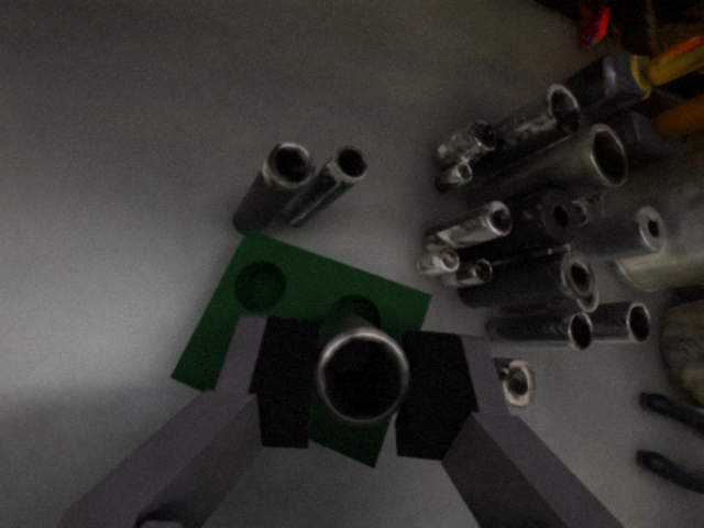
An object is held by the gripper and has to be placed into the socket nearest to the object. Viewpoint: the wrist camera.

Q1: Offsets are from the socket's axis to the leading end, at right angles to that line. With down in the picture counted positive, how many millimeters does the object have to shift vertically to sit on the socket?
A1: -6 mm

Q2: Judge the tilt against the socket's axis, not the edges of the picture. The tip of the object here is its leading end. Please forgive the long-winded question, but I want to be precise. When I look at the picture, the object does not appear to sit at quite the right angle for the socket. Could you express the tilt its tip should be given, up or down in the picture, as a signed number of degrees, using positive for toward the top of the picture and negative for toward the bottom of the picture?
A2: -15°

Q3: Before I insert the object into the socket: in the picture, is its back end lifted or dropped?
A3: Dropped

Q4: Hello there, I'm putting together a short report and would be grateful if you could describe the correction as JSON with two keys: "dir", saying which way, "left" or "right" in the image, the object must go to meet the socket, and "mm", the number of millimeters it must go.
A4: {"dir": "right", "mm": 3}

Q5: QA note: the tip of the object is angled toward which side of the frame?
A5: Left
